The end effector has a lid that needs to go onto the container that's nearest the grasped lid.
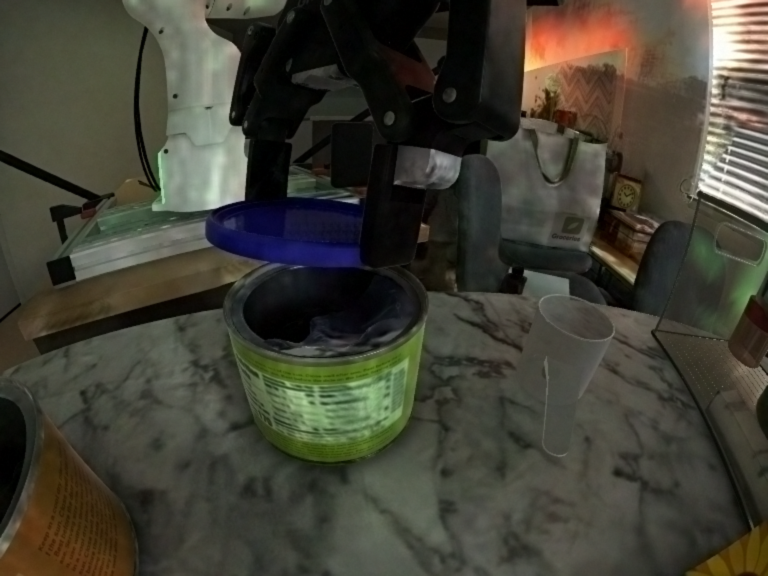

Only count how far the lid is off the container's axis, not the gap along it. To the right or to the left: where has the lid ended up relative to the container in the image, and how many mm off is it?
To the left, 5 mm
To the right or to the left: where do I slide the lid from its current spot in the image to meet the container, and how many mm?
To the right, 5 mm
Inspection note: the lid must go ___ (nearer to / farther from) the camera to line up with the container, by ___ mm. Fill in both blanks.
Nearer to, 15 mm
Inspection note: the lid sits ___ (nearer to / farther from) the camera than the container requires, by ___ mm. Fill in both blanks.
Farther from, 15 mm
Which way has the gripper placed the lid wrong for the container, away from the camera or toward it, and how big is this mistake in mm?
Away from the camera, 15 mm.
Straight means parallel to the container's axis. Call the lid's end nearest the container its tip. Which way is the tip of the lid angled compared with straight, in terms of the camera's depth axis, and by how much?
Toward the camera, 5°
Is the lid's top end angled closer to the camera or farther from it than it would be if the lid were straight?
It's angled farther from the camera.
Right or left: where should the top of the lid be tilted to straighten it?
left
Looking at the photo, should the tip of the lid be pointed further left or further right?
It should be pointed further right.
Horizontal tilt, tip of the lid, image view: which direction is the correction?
Right
